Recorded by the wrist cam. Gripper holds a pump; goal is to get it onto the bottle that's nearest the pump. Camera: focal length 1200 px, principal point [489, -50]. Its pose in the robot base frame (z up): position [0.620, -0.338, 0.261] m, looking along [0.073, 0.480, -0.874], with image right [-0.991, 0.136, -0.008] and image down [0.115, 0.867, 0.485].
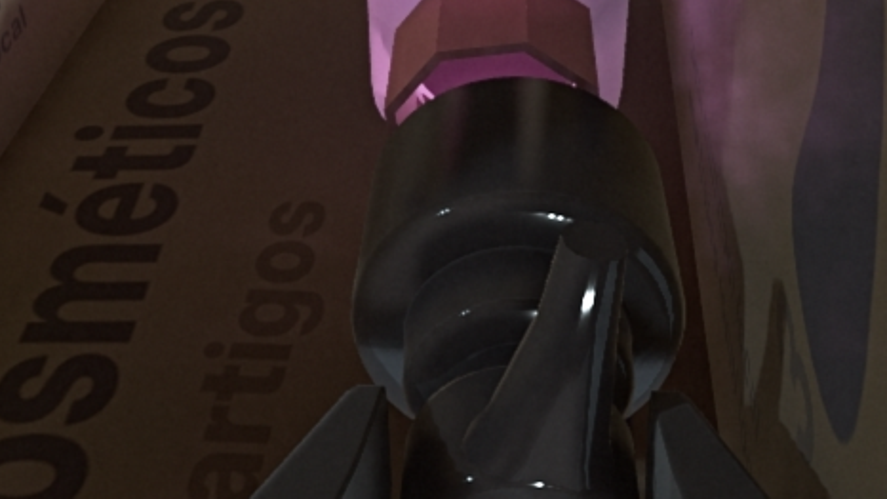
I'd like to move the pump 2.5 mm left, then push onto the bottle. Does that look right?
No. Tilt the pump's tail end 4° to the far side, pivoting on its leading end. Then make that move, and push it straight on.
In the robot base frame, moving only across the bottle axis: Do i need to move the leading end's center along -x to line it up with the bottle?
No
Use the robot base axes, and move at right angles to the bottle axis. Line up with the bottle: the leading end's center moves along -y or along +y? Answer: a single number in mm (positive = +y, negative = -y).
-0.8
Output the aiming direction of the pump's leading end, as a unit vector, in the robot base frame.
[0.00, 0.06, -1.00]
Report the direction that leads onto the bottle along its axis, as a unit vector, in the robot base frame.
[0.00, 0.00, -1.00]
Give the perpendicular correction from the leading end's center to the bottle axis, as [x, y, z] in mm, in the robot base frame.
[2.4, -0.8, 0.0]
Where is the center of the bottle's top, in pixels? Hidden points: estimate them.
[495, 136]
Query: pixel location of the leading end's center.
[516, 201]
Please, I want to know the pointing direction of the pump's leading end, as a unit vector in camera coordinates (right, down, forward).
[0.01, -0.43, 0.90]
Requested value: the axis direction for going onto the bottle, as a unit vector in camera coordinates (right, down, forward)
[0.01, -0.49, 0.87]
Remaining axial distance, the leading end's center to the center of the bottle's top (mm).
12.0 mm
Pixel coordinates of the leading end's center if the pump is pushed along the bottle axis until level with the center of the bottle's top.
[515, 139]
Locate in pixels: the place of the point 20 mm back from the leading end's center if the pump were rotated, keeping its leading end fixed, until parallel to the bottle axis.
[518, 326]
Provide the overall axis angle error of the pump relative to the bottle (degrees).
4
